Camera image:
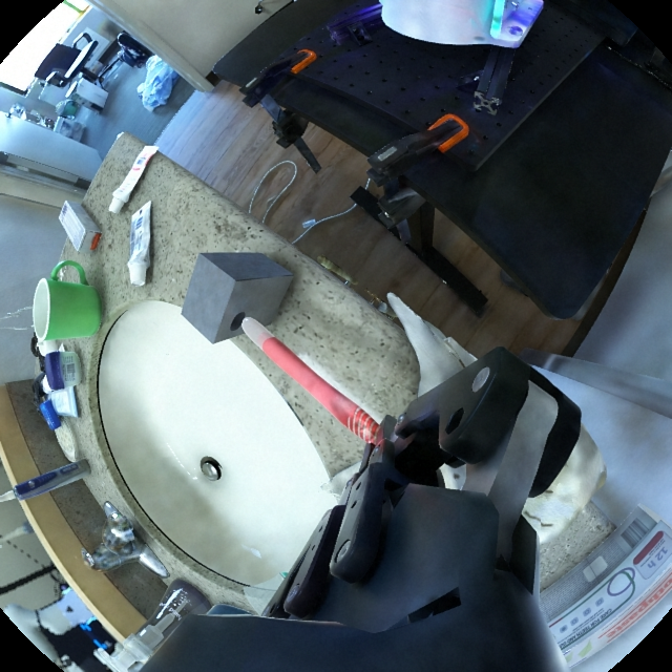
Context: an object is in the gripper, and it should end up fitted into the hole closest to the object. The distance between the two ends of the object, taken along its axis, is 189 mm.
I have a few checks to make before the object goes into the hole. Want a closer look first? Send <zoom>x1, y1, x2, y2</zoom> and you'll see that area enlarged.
<zoom>210, 270, 320, 380</zoom>
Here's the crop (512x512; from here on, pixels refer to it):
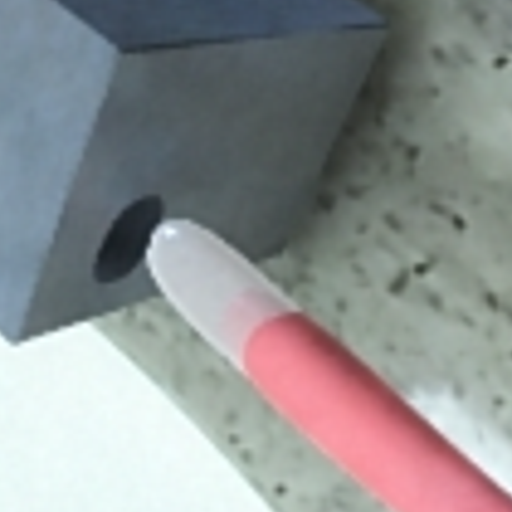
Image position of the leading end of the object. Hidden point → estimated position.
x=161, y=239
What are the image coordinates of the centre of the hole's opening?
x=128, y=240
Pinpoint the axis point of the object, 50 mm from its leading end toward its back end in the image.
x=385, y=444
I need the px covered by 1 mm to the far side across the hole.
3.3
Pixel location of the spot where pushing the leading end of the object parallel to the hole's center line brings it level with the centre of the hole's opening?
x=142, y=223
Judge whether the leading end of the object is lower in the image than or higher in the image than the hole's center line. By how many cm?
Higher, 0.31 cm
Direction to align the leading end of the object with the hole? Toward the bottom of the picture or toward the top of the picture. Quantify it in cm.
Down, 0.31 cm
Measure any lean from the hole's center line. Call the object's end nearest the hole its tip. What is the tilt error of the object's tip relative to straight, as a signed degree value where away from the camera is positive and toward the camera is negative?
+15°
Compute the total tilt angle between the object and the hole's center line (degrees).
15°
